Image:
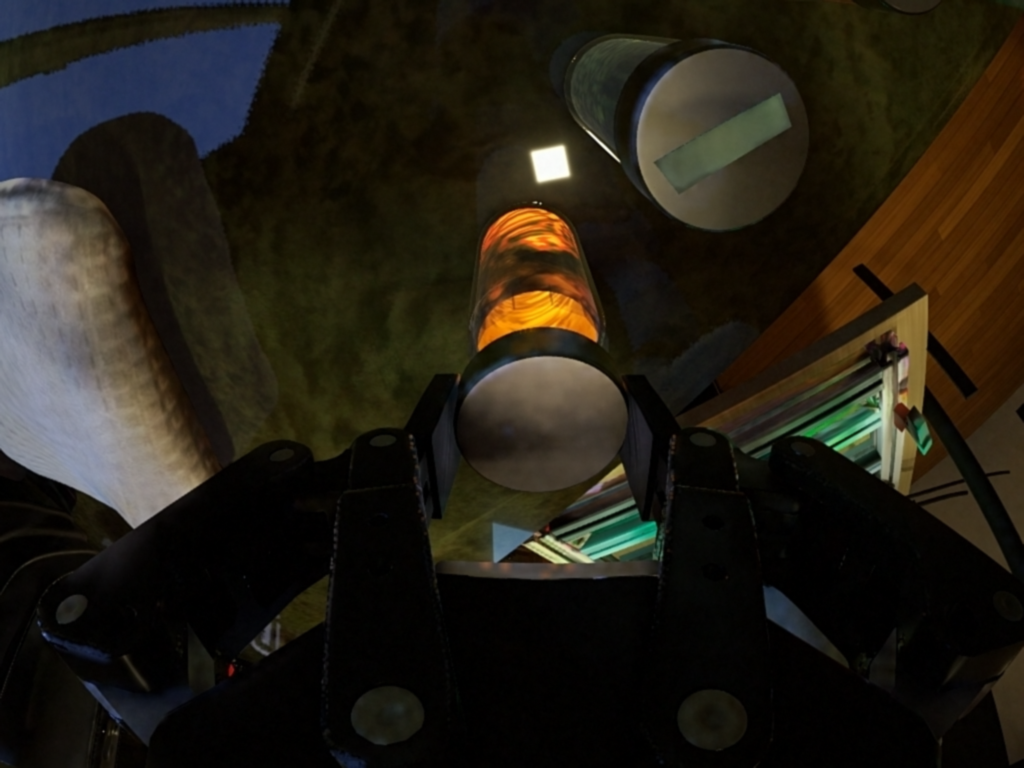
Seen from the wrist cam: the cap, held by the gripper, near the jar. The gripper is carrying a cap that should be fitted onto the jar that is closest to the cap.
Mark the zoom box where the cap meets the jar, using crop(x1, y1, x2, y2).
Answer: crop(400, 200, 700, 500)
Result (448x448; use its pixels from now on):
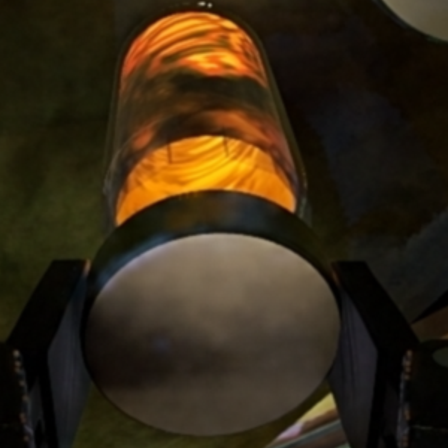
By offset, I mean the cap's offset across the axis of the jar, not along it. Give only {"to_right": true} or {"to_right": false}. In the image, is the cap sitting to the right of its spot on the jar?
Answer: {"to_right": false}
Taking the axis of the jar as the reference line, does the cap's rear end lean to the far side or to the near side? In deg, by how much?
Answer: 9° to the near side
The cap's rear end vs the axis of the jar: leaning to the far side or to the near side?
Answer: near side
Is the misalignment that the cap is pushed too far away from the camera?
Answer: Yes
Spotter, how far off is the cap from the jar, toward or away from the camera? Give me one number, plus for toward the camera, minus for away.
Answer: -4.6 mm
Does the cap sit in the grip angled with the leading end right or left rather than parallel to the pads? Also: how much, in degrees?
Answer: 4° left
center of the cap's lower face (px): (210, 302)
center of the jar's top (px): (209, 242)
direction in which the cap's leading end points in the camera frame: [-0.03, -0.57, 0.82]
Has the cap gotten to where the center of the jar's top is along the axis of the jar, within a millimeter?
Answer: no
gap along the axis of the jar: 11.0 mm
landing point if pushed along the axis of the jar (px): (205, 260)
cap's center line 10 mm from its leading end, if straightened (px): (215, 344)
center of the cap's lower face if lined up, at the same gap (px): (214, 283)
